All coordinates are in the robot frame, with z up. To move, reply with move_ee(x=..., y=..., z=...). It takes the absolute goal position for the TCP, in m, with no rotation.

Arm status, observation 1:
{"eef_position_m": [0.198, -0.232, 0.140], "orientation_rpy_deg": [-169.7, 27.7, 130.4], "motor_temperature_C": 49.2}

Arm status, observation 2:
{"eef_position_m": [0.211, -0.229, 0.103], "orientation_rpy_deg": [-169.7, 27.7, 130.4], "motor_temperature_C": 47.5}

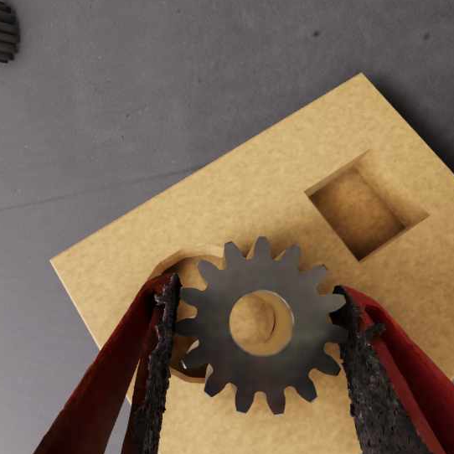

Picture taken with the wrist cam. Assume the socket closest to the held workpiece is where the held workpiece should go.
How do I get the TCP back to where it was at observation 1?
move_ee(x=0.198, y=-0.232, z=0.140)
